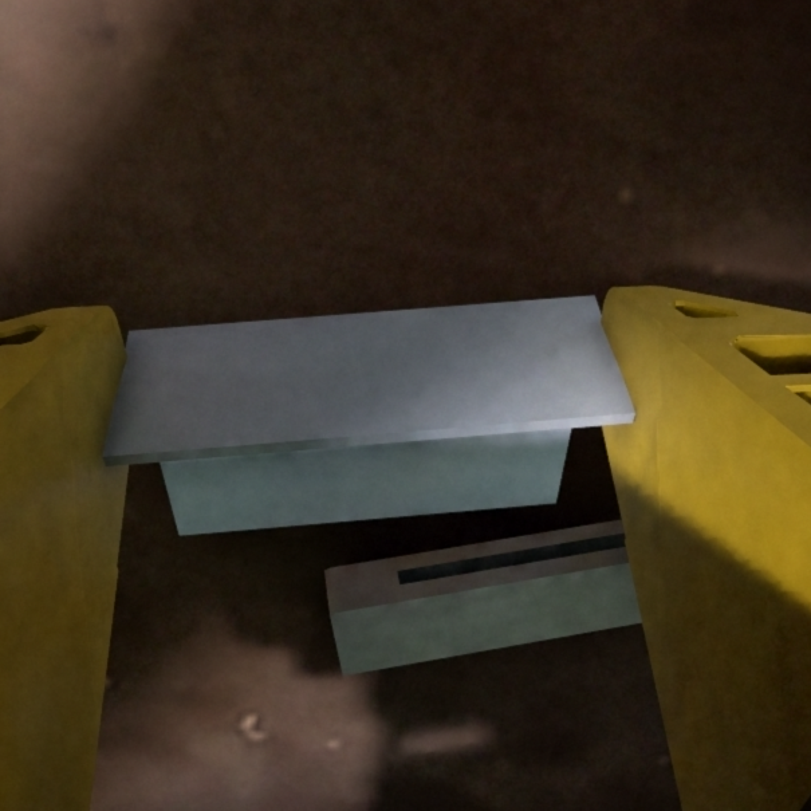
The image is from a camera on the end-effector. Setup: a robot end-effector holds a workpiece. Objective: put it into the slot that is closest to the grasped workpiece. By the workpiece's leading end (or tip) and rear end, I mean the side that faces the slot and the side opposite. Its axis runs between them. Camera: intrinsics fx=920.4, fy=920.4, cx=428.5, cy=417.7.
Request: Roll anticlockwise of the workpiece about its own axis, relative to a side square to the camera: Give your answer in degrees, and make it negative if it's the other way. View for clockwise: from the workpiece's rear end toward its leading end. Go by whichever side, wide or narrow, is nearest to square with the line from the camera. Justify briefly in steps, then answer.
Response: Across its leading end, its midline runs from [179, 531] to [555, 499]
Square to the camera, that would run from [179, 538] to [553, 492]
So it's rolled about 3° clockwise
Final answer: -3

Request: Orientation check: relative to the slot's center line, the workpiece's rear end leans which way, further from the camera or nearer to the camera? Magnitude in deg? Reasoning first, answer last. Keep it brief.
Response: Leading end at [369, 515]
30 mm back along its center line: [352, 366]
If it were straight, that would be at [353, 382]
The difference has a component of 17.1 px further from the camera
At about 6.14 px/mm, that's 17.1 / 6.14 = 2.8 mm
Its rear end leans asin(2.8 / 30) = 5° that way, so its leading end points nearer to the camera
Final answer: 5 degrees further

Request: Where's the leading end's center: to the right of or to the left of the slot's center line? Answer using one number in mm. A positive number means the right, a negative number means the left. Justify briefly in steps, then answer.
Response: Leading end at [369, 515], slot at [584, 546]
Gap along the axis ≈ 6.5 mm
Pushed straight in, it lands at [372, 538]
Its miss has a component of 212.8 px to the left
Scale that way ≈ 6.56 px/mm
Offset = 212.8 / 6.56 = 32.4 mm
Final answer: -32.4

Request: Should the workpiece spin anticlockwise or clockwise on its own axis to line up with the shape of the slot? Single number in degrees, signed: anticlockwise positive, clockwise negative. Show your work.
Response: Across its leading end, its midline runs from [179, 531] to [555, 499]
Matched to the slot, that would run from [178, 544] to [551, 486]
So it's rolled about 5° clockwise
Final answer: 5

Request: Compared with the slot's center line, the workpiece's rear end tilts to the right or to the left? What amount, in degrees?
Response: 1 degree left

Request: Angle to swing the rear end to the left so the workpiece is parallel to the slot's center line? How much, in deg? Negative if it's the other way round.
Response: -1
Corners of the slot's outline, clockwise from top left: [397, 570], [760, 510], [766, 522], [399, 584]
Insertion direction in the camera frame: [0.01, 0.63, 0.78]
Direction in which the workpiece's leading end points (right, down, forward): [0.02, 0.70, 0.72]
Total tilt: 5 degrees
